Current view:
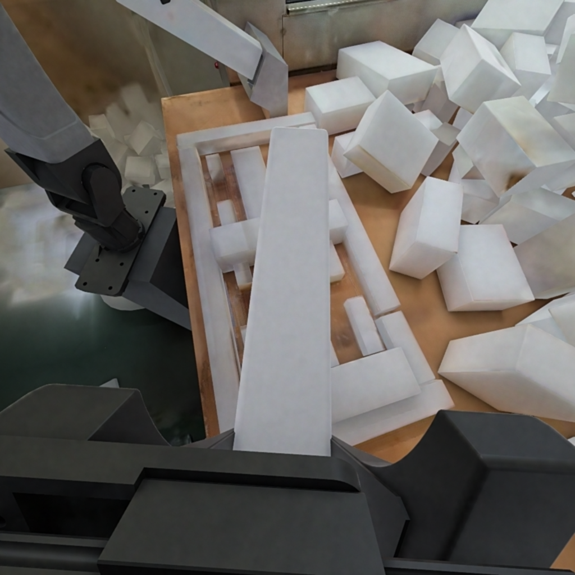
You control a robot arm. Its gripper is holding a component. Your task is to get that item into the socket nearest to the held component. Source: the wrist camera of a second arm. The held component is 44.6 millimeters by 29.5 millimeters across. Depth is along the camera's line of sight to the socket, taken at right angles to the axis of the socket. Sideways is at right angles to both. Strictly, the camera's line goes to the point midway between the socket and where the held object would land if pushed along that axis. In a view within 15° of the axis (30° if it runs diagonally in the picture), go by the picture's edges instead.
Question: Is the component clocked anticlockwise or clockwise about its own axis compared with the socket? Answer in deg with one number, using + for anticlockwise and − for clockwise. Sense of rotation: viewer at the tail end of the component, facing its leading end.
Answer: -4.5
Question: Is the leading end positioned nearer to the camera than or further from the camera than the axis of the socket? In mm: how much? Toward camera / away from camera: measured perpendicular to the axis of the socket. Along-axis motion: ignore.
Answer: Unclear from this view: somewhere between 4.0 mm nearer and 15.0 mm further. I'd look again from closer, or from another side.
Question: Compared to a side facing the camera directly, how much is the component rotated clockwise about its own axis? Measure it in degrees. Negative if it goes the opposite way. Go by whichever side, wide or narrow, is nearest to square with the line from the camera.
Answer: 15.0
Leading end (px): (256, 62)
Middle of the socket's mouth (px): (254, 69)
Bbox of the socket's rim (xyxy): [246, 48, 263, 90]
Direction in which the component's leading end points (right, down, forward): [0.84, 0.06, 0.54]
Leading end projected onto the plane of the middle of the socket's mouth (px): (257, 62)
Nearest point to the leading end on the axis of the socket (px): (253, 69)
